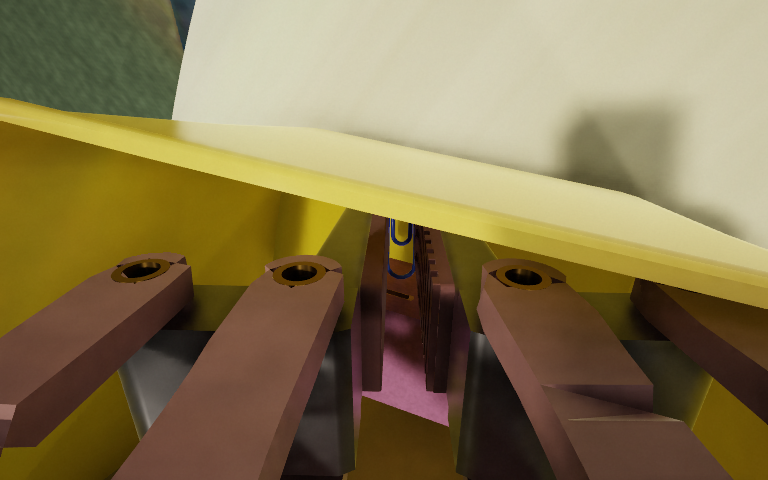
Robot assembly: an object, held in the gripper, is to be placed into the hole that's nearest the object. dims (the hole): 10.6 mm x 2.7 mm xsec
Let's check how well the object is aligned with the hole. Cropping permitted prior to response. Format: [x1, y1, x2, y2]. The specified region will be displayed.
[340, 190, 480, 330]
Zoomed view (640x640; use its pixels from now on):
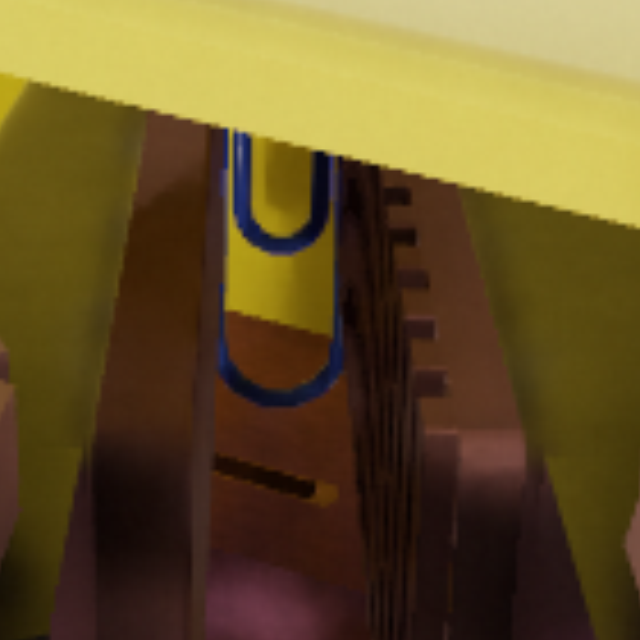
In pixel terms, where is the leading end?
(277, 407)
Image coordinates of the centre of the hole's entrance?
(236, 468)
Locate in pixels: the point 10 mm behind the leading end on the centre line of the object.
(280, 246)
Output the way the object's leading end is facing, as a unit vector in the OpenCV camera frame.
[-0.01, 0.99, 0.10]
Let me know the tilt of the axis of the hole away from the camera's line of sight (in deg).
66
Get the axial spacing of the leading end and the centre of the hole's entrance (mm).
4.6
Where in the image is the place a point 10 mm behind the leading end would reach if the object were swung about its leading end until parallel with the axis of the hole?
(308, 255)
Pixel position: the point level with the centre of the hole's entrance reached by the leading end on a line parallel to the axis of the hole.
(264, 475)
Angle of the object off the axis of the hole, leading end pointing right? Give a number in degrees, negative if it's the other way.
10
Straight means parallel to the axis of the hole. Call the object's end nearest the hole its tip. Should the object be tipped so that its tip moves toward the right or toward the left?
Its tip should move toward the left.
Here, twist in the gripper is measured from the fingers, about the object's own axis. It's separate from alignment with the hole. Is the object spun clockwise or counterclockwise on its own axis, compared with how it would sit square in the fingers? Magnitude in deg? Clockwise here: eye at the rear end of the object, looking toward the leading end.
4° clockwise
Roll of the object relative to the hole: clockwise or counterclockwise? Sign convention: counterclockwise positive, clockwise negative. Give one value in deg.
11
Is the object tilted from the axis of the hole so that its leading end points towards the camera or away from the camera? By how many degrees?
11° towards
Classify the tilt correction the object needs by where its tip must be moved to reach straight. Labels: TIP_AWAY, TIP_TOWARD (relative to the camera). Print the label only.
TIP_AWAY
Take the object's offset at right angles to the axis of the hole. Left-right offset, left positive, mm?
-1.8 mm
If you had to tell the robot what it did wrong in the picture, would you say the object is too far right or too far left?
I'd say it's too far right.
